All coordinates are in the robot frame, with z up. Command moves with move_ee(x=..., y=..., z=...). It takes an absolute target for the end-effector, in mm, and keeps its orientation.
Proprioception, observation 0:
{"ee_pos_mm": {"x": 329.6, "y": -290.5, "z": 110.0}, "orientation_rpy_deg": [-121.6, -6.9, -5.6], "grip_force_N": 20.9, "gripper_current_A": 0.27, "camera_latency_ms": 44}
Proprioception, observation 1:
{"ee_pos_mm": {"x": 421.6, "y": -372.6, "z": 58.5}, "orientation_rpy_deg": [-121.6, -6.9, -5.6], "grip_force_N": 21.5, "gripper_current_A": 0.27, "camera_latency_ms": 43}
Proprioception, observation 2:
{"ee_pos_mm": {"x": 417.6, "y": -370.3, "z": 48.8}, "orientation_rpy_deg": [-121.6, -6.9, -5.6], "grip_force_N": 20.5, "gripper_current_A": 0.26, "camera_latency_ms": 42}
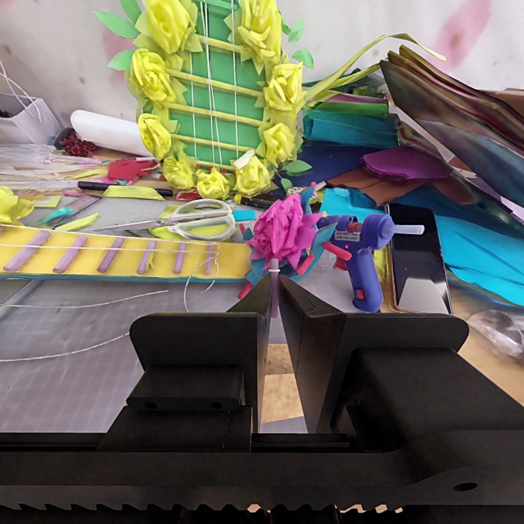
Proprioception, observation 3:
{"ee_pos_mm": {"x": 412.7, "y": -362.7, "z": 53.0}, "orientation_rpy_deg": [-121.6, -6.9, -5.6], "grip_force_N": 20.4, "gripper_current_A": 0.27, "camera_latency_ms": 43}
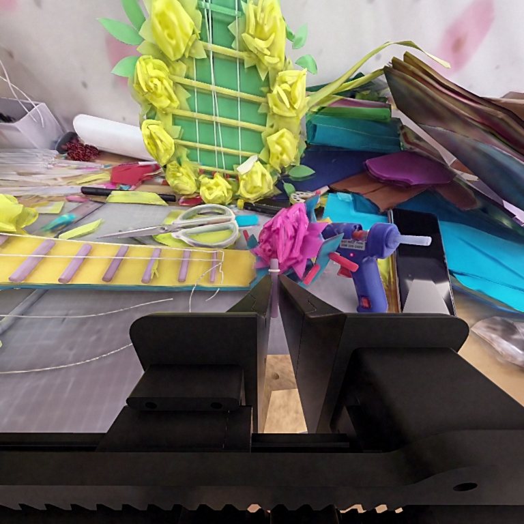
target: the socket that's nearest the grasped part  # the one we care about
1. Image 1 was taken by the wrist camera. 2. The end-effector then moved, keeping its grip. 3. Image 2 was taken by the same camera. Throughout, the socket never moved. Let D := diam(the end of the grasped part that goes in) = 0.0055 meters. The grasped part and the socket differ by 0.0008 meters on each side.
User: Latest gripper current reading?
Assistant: 0.27 A
